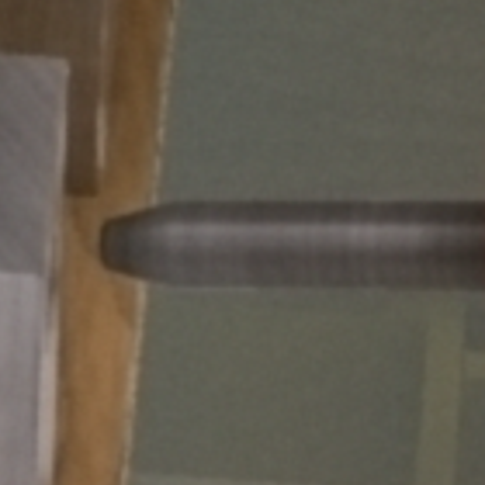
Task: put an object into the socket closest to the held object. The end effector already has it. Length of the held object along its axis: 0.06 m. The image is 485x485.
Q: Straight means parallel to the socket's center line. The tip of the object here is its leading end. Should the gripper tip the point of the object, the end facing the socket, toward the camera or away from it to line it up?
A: Toward the camera

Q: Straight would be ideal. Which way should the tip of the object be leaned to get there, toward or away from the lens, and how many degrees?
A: Toward the lens, 5°

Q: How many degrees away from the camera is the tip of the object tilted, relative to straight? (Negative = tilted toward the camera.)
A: 5°

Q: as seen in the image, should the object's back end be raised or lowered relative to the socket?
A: it should be lowered.

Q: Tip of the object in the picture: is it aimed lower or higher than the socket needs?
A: lower

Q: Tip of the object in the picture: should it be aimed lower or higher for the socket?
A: higher

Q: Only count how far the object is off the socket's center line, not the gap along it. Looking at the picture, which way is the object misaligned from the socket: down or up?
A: Up
